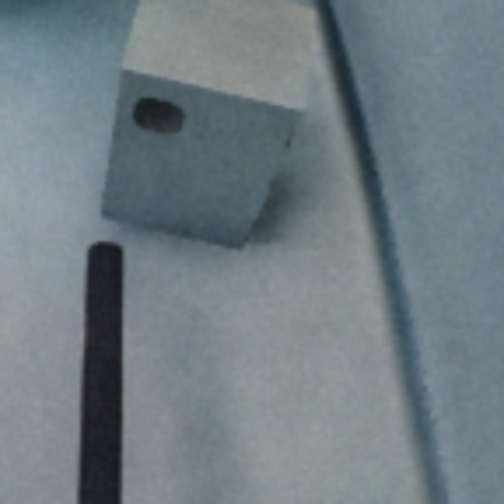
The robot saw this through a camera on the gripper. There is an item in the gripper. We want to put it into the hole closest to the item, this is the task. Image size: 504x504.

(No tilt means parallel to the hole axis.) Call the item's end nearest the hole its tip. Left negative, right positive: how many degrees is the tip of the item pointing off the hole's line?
-11°
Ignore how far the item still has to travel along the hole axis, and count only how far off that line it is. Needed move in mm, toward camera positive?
10.0 mm
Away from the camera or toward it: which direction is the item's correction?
Toward the camera.
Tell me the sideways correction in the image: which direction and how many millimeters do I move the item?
Right, 3.9 mm
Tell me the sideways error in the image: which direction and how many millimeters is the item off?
Left, 3.9 mm
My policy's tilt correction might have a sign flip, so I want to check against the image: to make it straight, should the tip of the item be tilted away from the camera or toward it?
The tip should be tilted toward the camera.
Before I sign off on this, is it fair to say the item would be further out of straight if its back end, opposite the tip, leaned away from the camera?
No
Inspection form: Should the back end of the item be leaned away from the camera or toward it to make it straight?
The back end should be leaned 9° away from the camera.
